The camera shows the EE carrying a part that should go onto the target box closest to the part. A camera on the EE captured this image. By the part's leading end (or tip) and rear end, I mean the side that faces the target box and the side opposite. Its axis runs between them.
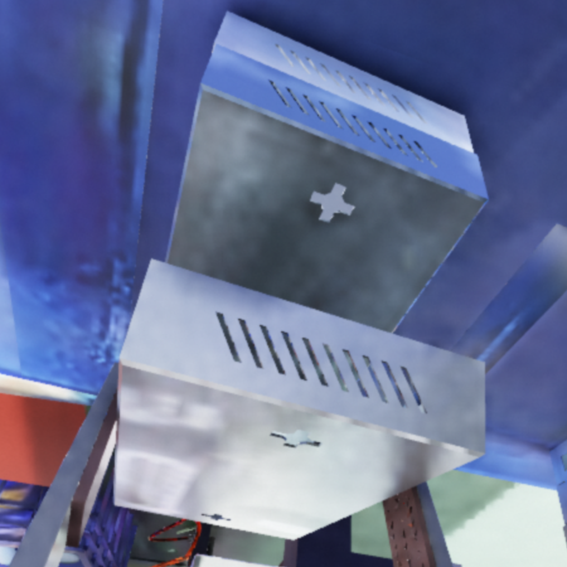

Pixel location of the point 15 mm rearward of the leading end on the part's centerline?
(249, 454)

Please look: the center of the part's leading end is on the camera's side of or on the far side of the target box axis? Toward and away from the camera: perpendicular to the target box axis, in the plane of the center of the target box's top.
far side

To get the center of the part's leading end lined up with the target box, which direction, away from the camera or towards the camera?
towards

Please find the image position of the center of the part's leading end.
(256, 418)

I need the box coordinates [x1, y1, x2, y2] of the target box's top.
[134, 82, 490, 451]

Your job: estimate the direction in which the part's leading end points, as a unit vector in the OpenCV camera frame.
[0.13, -0.90, 0.42]

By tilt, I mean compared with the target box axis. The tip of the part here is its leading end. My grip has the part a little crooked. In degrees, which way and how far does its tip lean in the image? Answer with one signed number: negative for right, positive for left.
-2.6°

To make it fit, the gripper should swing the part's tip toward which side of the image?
Left

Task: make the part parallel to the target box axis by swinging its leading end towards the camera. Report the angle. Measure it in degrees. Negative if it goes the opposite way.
-12.8

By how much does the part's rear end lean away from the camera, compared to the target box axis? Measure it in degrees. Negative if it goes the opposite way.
12.8

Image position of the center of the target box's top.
(272, 328)

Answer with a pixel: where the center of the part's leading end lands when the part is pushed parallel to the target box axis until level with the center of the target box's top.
(265, 352)

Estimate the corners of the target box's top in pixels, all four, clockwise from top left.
(198, 82), (490, 200), (309, 451), (134, 409)

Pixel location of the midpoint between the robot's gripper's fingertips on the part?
(265, 425)
